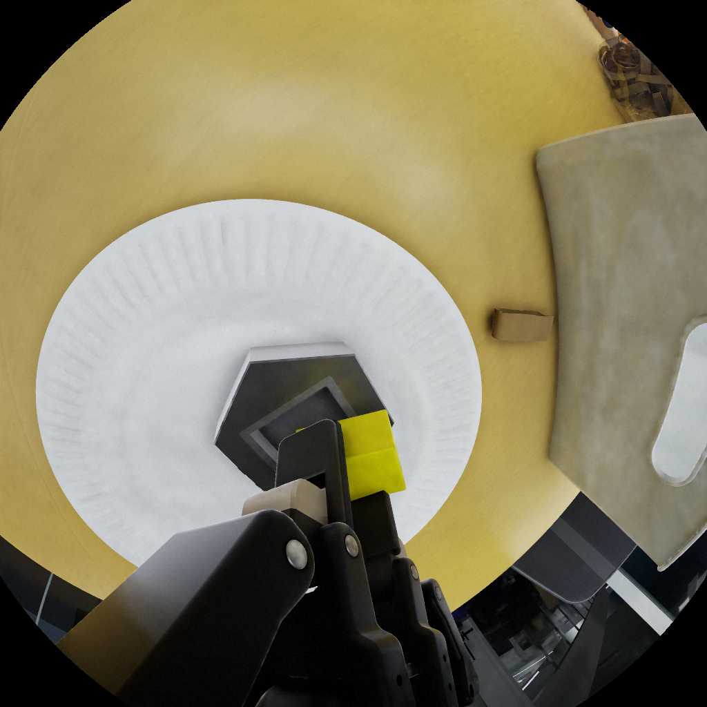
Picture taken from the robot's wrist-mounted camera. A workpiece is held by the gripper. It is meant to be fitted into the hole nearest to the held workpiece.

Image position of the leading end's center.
(350, 443)
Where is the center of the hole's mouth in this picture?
(307, 436)
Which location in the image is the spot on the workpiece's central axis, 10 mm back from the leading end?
(351, 464)
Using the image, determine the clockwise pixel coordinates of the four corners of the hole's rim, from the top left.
(249, 434), (326, 385), (361, 436), (292, 478)
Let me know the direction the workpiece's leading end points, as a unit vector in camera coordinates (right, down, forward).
[-0.06, -0.52, 0.85]
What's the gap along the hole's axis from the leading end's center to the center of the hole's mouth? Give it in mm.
10.7 mm
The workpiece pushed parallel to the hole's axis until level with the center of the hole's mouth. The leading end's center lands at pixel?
(342, 428)
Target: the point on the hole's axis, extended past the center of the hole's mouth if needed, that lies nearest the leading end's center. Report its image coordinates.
(312, 452)
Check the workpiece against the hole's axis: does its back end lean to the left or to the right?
Left
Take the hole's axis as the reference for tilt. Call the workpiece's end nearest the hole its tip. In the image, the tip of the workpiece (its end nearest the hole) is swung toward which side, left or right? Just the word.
right
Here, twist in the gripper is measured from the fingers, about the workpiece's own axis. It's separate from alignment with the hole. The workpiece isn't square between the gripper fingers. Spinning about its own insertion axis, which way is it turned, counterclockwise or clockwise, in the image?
clockwise
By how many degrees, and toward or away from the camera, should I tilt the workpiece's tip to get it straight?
9.3 degrees, away from the camera.
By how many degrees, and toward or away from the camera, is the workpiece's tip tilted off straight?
9.3 degrees, toward the camera.
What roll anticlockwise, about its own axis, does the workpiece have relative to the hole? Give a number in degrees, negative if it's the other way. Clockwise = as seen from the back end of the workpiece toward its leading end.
-11.0
